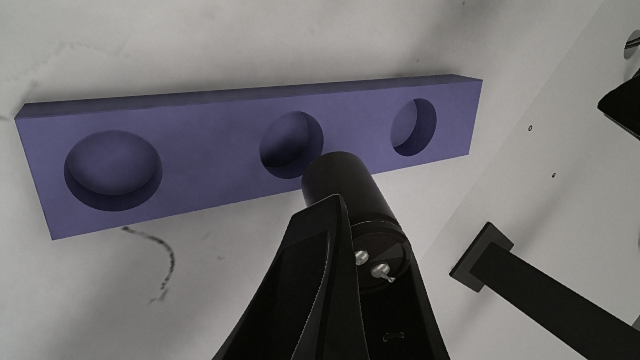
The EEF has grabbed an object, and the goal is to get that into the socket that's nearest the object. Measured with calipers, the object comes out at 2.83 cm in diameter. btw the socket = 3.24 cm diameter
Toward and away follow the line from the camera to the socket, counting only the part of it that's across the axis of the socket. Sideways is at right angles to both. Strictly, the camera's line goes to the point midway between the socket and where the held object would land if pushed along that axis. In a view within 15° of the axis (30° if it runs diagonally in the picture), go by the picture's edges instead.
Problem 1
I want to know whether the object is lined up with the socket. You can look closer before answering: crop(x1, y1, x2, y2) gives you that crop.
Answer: crop(210, 30, 540, 360)
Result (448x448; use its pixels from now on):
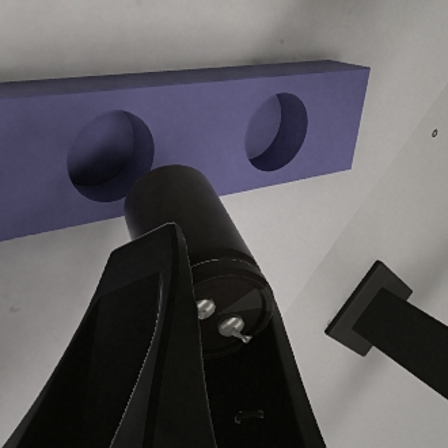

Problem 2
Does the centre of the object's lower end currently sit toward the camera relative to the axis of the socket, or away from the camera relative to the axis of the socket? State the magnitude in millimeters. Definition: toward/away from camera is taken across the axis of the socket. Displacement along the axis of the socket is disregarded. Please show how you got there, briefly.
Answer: Leading end at (168, 203), socket at (112, 157)
Gap along the axis ≈ 26.7 mm
Pushed straight in, it lands at (129, 175)
Its miss has a component of 24.1 px away from the camera
Scale that way ≈ 2.48 px/mm
Offset = 24.1 / 2.48 = 9.7 mm
Answer: away, 9.7 mm

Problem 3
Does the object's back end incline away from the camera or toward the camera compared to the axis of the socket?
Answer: toward
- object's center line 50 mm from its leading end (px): (218, 321)
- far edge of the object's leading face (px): (198, 225)
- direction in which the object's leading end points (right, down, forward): [-0.20, -0.54, 0.82]
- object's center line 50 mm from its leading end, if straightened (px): (278, 282)
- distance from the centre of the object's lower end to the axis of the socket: 9.8 mm
